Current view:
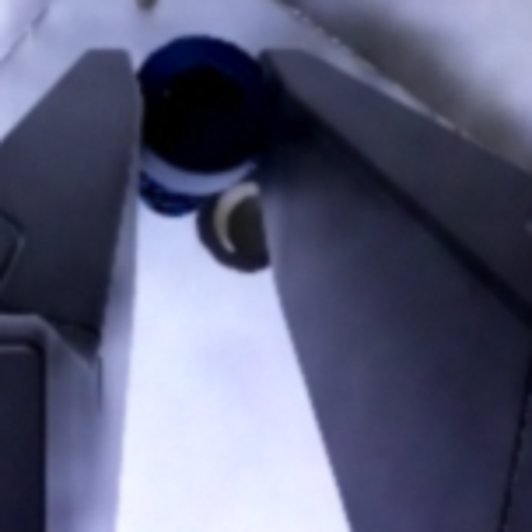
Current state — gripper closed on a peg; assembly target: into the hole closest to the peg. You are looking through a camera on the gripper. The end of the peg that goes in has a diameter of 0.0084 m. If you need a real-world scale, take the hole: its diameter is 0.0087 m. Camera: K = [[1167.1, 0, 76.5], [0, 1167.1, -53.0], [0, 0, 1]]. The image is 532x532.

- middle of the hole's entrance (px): (248, 218)
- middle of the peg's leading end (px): (170, 180)
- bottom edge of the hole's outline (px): (250, 255)
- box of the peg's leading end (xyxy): [133, 143, 208, 218]
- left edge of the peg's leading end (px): (132, 179)
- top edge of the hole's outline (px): (246, 181)
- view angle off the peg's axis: 14 deg
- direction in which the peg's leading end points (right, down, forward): [-0.01, 0.40, 0.91]
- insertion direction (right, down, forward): [0.28, 0.34, 0.90]
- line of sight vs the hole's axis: 11 deg

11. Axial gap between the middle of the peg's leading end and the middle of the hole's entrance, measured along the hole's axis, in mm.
Unclear from nearly end-on: probably 12 to 28 mm. A side view would help.
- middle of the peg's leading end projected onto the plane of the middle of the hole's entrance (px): (203, 205)

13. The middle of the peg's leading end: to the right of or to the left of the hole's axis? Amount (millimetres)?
left, 5.6 mm

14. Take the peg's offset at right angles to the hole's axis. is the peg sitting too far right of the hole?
no

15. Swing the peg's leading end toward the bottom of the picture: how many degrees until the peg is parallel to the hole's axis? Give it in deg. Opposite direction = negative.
-3

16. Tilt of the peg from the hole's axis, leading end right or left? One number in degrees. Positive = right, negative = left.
-17

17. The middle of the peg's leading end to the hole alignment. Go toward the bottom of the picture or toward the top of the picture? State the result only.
down

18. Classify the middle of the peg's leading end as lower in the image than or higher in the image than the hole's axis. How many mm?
higher, 1.8 mm
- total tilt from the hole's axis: 17 deg
